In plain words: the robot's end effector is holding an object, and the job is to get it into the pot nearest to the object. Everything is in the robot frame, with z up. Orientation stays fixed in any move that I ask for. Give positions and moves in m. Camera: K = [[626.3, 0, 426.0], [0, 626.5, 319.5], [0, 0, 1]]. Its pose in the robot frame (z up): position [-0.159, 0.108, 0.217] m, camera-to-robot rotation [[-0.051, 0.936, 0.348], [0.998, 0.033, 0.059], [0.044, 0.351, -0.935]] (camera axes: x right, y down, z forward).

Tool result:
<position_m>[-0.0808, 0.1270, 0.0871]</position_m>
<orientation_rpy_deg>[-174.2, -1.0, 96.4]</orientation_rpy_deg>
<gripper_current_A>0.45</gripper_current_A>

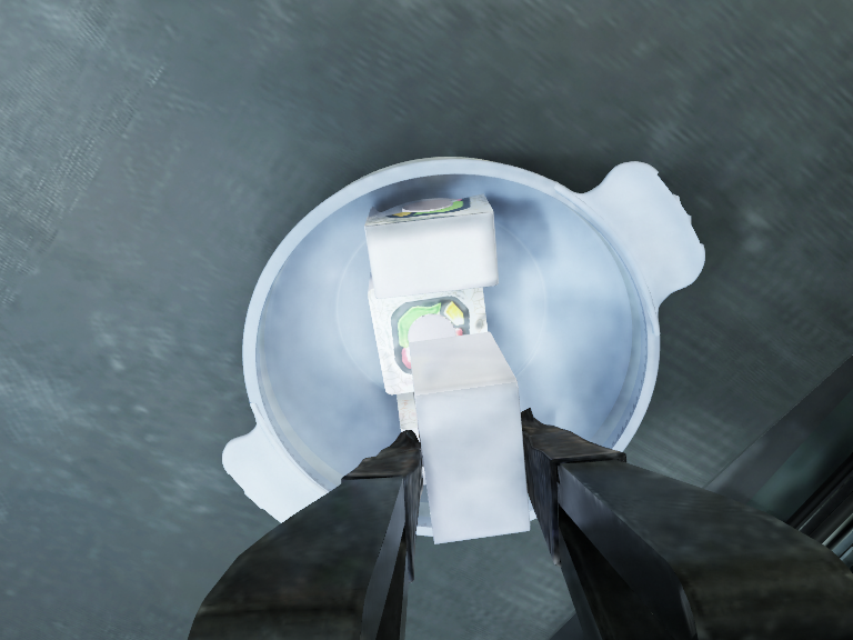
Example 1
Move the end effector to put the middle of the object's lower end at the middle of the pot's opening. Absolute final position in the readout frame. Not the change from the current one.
[-0.0840, 0.1269, 0.0755]
